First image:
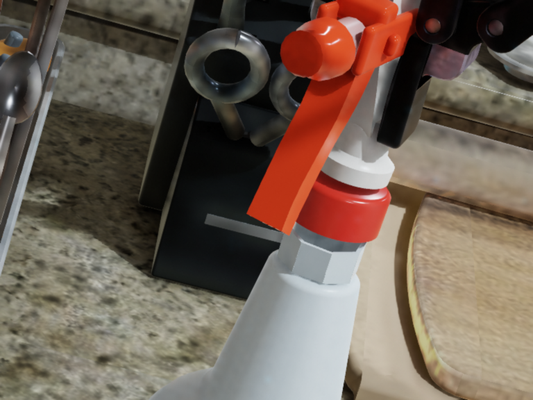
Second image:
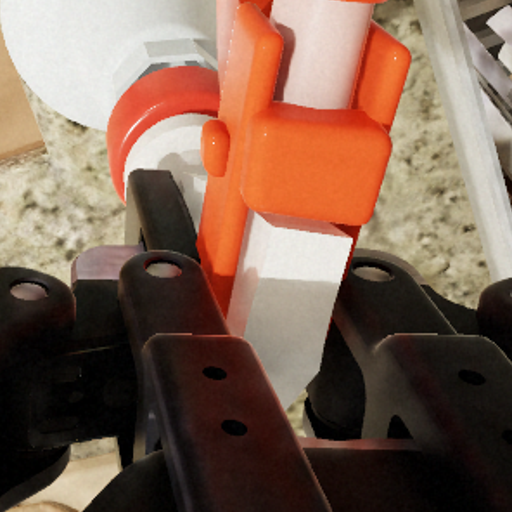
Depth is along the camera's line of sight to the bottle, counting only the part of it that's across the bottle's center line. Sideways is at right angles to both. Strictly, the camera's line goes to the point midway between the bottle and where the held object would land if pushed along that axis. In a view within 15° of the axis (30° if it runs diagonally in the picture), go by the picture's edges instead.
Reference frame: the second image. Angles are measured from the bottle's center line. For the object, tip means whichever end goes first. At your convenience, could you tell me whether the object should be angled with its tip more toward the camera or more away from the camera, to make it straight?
Away
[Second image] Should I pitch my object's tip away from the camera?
Yes.
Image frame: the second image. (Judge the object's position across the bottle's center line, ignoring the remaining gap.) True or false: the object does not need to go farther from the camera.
True
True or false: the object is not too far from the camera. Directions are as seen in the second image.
False
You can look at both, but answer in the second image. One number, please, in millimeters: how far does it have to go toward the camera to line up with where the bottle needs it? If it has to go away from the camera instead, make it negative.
+4.6 mm
